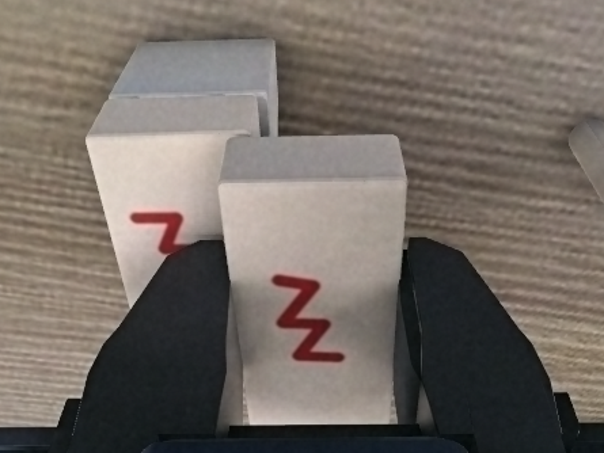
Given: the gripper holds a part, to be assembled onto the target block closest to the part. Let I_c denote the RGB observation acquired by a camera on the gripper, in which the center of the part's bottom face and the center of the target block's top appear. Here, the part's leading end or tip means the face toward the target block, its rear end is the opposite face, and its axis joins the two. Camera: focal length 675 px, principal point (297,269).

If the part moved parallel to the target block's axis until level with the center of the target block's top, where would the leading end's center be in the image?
(315,270)

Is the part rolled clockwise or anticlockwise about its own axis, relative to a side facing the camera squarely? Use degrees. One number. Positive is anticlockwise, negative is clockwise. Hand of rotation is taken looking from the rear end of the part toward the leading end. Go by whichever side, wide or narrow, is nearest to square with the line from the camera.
1

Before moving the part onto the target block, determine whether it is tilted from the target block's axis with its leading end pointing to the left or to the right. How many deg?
0°

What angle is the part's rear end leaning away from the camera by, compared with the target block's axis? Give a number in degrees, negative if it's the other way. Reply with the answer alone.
-1

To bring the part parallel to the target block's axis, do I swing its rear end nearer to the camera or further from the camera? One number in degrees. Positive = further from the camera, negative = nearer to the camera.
1

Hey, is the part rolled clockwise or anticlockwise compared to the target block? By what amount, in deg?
0°

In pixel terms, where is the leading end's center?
(315,272)

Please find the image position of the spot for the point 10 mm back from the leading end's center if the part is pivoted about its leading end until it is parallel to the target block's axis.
(315,307)

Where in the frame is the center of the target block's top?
(191,271)

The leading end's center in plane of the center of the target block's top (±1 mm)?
yes

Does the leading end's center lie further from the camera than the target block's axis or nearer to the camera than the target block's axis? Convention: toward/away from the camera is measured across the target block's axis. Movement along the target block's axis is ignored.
nearer

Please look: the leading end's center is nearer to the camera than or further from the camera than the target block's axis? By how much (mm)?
3.8 mm nearer

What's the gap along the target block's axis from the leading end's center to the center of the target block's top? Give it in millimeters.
0.7 mm

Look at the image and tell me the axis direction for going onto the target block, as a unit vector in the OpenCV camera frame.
[0.02, -0.63, 0.78]
